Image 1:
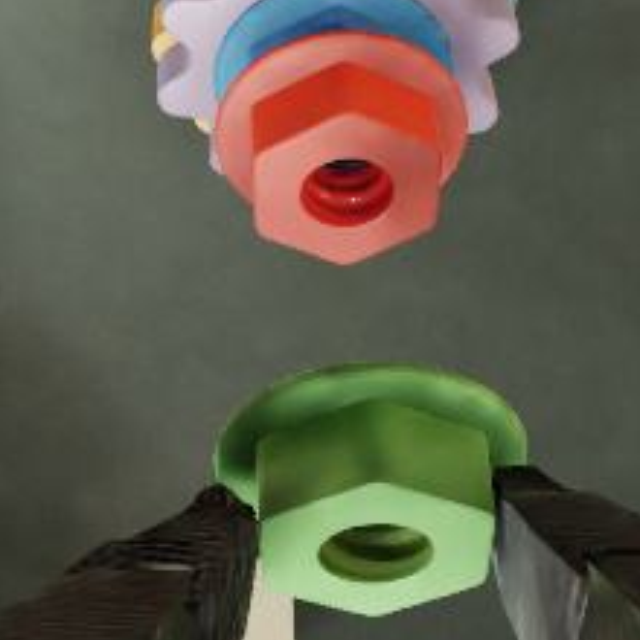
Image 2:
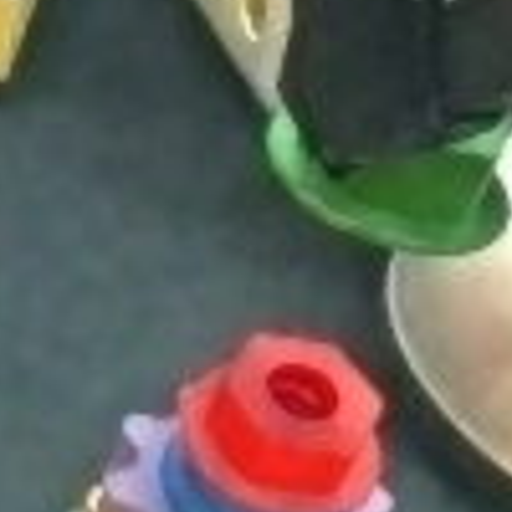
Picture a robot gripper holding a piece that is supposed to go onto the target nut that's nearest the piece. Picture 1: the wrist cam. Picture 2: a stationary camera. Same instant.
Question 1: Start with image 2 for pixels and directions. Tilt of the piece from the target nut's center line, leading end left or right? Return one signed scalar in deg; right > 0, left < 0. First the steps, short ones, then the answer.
Leading end at [385, 180]
10 mm back along its center line: [413, 116]
If it were straight, that would be at [413, 117]
The difference has a component of 0.1 px right
At about 7.74 px/mm, that's 0.1 / 7.74 = 0.0 mm
Its tail end leans asin(0.0 / 10) = 0° that way
Answer: 0

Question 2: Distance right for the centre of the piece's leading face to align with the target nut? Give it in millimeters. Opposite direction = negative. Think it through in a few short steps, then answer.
Leading end at [385, 180], target nut at [304, 389]
Gap along the axis ≈ 39.0 mm
Pushed straight on, it lands at [297, 381]
Its miss has a component of 8.9 px left
Scale that way ≈ 6.32 px/mm
Offset = 8.9 / 6.32 = 1.4 mm
Answer: 1.4
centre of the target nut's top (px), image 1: [347, 195]
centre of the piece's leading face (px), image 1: [369, 451]
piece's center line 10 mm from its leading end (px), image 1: [374, 529]
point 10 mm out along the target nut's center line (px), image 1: [352, 251]
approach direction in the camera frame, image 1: [-0.05, -0.72, 0.69]
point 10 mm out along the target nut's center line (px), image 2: [324, 343]
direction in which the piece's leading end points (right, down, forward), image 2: [-0.26, 0.70, 0.66]
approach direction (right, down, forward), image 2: [-0.25, 0.68, 0.69]
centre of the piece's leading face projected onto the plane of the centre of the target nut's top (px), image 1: [347, 204]
